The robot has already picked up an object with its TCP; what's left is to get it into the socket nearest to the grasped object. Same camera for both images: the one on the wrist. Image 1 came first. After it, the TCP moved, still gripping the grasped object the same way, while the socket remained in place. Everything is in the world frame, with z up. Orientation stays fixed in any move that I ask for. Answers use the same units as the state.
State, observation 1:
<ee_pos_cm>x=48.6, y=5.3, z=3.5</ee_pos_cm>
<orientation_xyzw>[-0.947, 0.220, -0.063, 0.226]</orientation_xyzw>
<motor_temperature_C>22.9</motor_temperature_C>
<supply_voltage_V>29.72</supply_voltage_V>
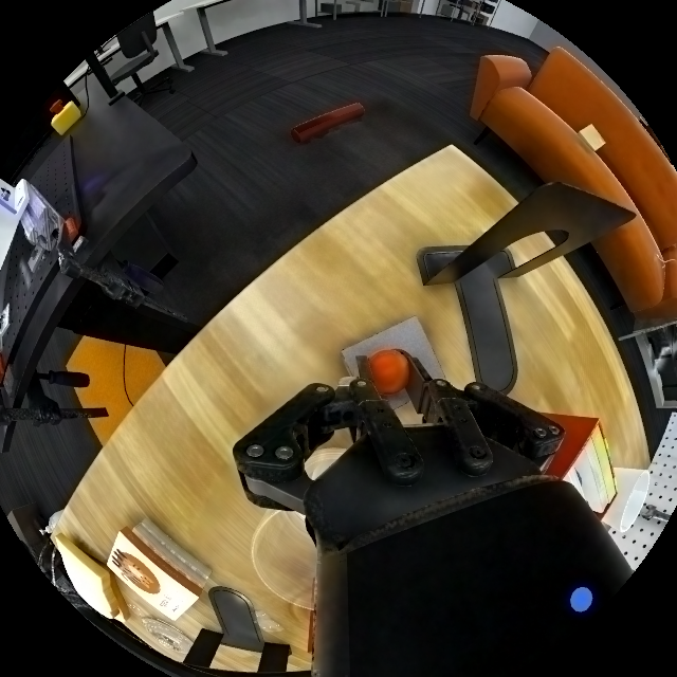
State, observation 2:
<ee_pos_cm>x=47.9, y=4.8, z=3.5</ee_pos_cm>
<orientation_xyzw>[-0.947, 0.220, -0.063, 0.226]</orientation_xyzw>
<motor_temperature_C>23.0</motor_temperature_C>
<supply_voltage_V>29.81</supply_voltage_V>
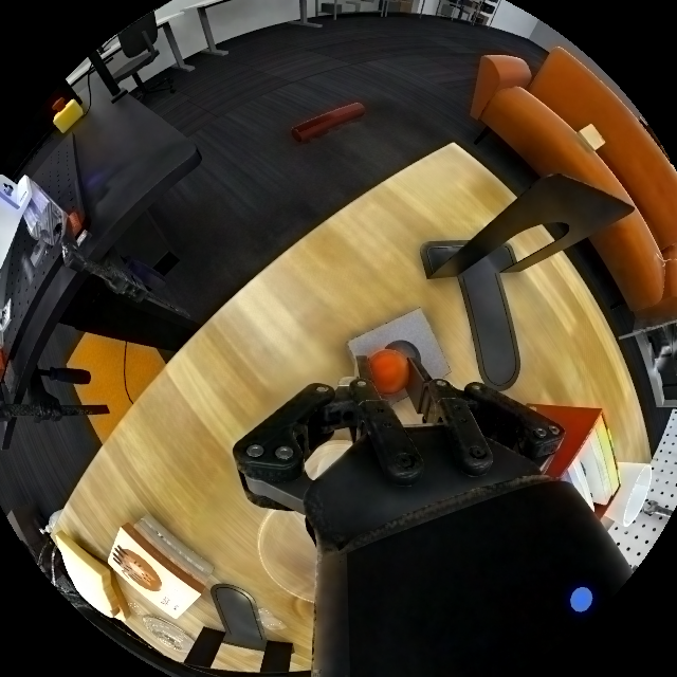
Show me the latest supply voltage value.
29.81 V

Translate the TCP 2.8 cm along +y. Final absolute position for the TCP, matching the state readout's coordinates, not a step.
x=47.9, y=7.6, z=3.5

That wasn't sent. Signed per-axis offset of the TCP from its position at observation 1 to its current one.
x=-0.7, y=-0.5, z=0.0
